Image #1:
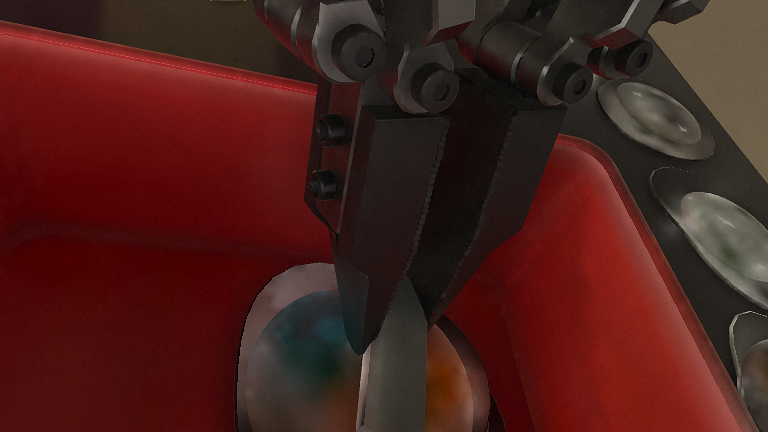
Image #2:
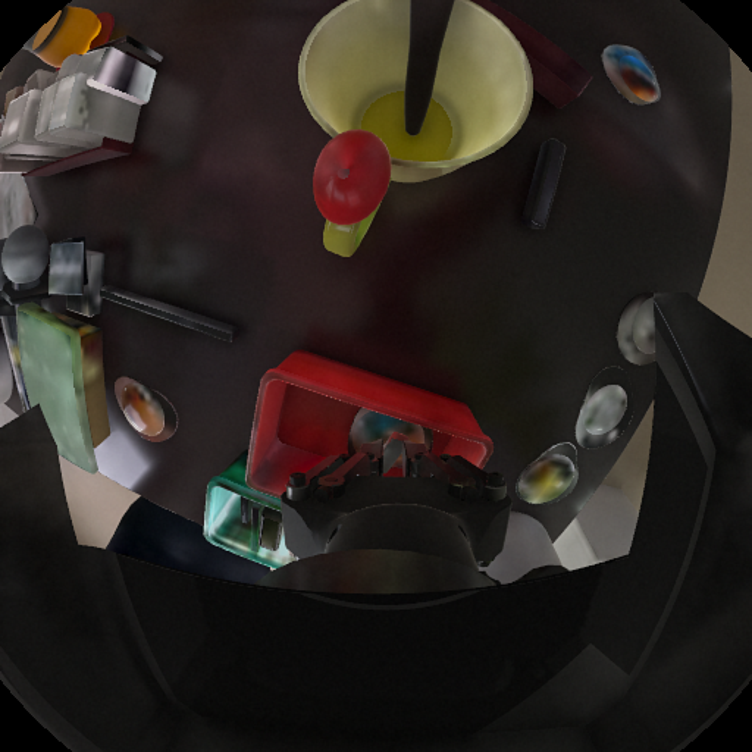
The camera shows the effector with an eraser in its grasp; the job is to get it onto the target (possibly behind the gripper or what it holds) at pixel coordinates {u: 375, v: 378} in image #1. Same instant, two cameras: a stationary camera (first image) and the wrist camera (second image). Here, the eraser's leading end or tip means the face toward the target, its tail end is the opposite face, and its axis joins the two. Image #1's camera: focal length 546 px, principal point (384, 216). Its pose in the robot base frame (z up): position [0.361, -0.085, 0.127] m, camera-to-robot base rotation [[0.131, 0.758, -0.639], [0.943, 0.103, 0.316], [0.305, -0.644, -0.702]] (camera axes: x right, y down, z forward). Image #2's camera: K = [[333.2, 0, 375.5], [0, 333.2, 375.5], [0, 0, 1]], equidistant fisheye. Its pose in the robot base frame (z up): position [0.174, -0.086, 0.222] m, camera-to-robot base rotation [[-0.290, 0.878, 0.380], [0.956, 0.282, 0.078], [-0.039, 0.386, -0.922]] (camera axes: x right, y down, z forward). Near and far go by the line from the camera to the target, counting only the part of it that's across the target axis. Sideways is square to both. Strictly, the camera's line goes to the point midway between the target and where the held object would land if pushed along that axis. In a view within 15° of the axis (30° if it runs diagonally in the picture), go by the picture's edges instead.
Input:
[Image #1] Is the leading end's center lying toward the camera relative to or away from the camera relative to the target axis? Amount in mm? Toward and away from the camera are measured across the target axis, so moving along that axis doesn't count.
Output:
toward, 0.2 mm
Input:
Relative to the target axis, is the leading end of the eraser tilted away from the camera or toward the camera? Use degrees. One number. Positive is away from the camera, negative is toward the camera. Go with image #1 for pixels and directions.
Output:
5.1
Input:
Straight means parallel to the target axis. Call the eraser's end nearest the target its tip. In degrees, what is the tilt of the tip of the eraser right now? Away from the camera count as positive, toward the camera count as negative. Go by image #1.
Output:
+5.1°
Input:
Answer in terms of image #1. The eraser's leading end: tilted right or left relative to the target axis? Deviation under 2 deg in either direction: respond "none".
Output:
left
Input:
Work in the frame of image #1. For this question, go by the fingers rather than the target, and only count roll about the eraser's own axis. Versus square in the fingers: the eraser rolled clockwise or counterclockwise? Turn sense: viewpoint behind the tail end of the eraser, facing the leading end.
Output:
clockwise
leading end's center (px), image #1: (387, 361)
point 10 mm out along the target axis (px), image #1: (389, 358)
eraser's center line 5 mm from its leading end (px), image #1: (395, 354)
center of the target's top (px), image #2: (390, 442)
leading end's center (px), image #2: (390, 449)
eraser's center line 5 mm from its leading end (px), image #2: (389, 453)
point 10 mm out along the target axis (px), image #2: (390, 449)
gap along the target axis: 8.8 mm
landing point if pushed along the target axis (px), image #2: (390, 442)
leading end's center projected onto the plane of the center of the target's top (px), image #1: (375, 379)
